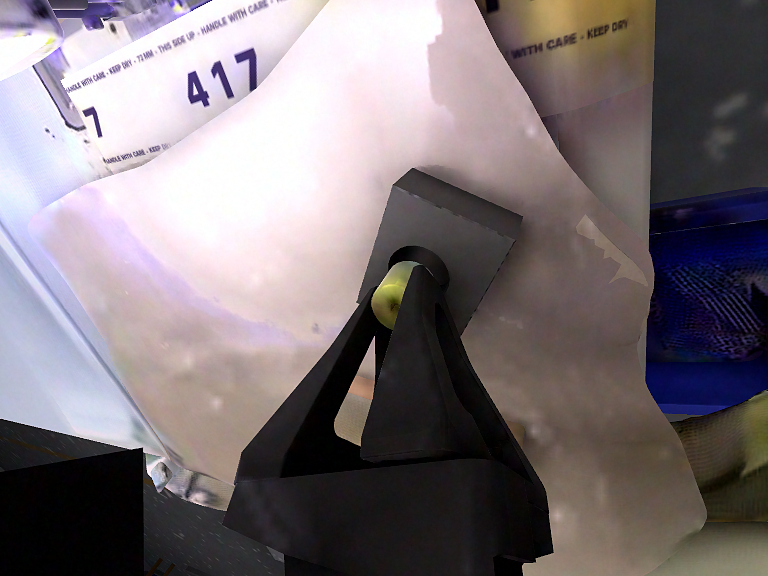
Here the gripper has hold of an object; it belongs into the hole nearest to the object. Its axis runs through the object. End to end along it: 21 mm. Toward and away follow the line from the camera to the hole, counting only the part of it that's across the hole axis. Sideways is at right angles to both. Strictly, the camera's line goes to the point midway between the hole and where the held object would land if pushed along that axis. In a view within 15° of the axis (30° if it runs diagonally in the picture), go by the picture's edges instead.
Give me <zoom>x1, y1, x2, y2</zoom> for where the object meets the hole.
<zoom>360, 210, 470, 320</zoom>
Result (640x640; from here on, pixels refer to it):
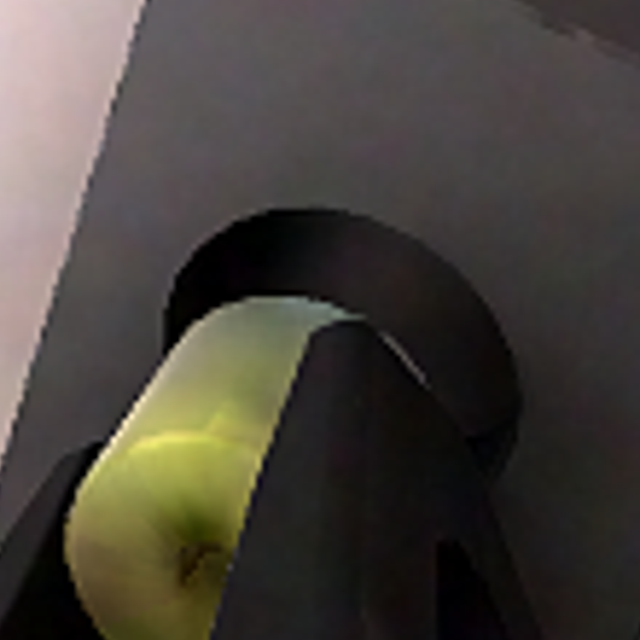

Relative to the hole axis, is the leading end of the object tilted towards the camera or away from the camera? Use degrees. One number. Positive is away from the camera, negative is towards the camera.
6

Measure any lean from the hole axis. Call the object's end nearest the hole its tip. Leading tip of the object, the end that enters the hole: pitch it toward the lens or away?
Toward the lens

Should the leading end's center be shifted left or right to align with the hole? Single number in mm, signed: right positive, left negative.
0

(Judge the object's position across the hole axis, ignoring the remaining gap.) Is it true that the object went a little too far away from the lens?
Yes
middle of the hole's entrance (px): (338, 374)
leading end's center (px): (298, 427)
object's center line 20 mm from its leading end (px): (215, 568)
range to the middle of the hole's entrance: 16.5 cm
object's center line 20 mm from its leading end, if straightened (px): (195, 589)
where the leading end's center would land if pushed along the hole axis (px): (324, 388)
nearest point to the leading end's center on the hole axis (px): (312, 413)
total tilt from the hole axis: 6 deg
